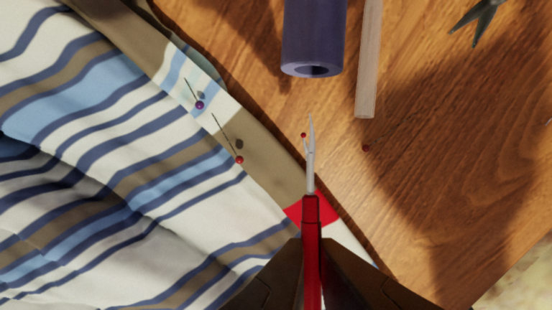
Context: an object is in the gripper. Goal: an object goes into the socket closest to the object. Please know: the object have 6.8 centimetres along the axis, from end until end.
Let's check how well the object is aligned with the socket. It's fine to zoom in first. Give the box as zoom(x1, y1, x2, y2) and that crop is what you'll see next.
zoom(230, 10, 440, 220)
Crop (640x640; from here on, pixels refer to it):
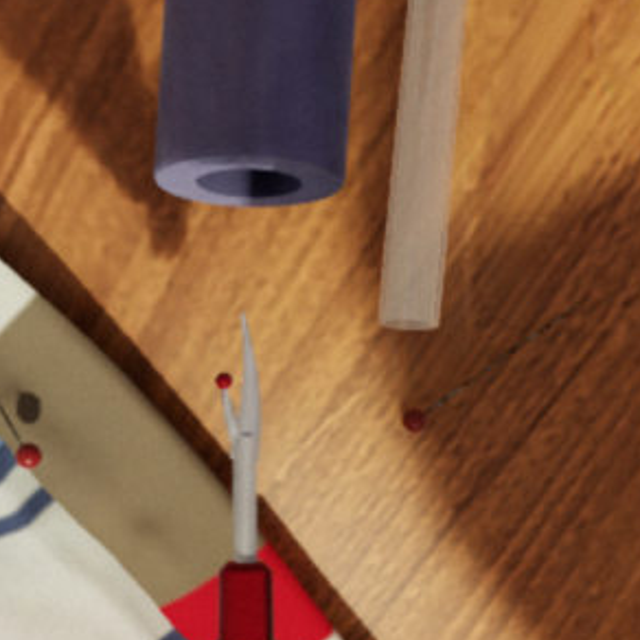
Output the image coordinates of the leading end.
(244, 312)
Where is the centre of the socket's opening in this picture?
(248, 183)
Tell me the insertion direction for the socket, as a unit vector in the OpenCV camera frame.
[0.06, -1.00, -0.01]
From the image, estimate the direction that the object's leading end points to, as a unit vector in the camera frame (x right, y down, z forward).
[-0.01, -1.00, -0.03]
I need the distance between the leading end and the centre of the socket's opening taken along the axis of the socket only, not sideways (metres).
0.0144
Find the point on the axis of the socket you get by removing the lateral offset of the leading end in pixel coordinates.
(240, 313)
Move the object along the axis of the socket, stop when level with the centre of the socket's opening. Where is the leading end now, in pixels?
(252, 181)
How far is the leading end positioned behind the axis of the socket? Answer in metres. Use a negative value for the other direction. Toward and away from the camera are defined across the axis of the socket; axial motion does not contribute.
-0.0009
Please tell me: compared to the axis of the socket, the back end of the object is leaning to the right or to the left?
right
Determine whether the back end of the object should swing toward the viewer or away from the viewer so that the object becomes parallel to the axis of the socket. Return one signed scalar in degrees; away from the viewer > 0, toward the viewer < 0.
-2
